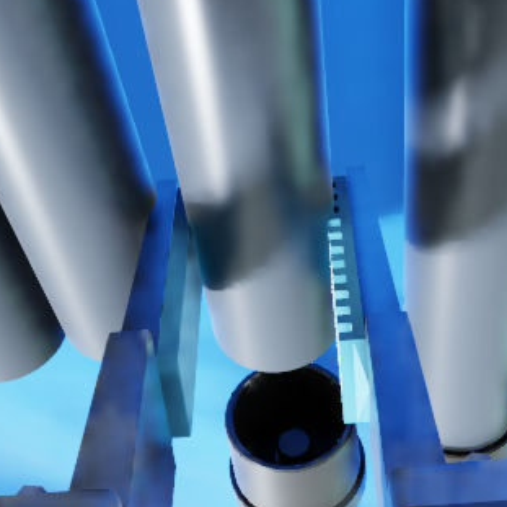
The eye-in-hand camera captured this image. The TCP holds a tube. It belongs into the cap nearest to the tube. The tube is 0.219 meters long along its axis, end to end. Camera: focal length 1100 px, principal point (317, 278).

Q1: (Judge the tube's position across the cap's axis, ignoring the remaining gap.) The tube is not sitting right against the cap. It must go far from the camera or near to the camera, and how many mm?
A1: Far from the camera, by 2 mm.
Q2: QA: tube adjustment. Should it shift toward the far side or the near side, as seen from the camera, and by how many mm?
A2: Far side, 2 mm
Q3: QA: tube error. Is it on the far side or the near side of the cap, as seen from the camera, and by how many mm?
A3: Near side, 2 mm
